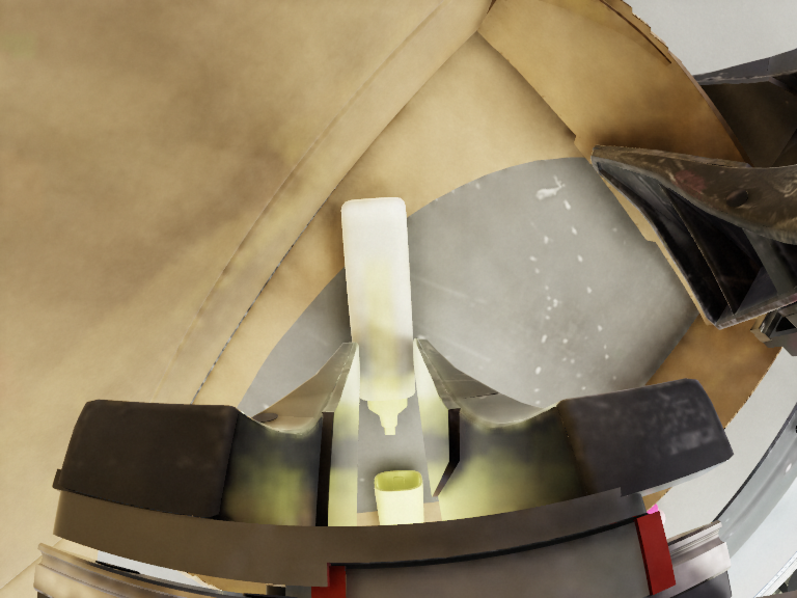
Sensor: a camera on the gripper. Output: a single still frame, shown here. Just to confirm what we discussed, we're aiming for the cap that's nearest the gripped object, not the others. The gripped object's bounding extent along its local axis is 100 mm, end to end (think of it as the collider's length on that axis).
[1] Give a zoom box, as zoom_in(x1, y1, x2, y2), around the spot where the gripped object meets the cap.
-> zoom_in(280, 340, 460, 520)
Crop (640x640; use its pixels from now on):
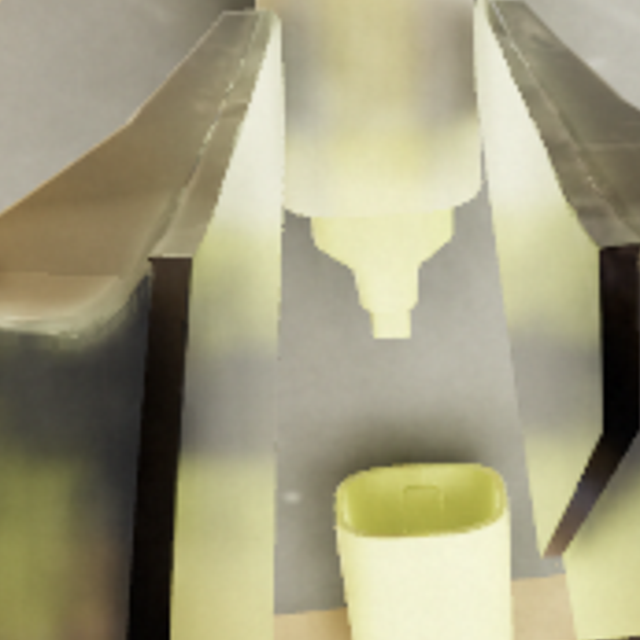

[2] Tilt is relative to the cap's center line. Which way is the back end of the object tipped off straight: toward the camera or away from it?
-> The back end is tipped toward the camera.

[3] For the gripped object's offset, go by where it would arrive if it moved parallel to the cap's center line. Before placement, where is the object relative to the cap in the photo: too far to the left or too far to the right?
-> It's too far to the left.

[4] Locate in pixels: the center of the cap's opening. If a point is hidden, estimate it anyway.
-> [420, 499]

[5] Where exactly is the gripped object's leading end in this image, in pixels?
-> [391, 335]

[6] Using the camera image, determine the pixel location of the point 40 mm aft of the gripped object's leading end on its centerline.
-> [369, 50]

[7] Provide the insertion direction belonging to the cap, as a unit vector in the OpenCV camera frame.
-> [0.07, 0.96, 0.26]

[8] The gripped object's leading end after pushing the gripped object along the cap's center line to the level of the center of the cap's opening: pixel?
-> [409, 514]
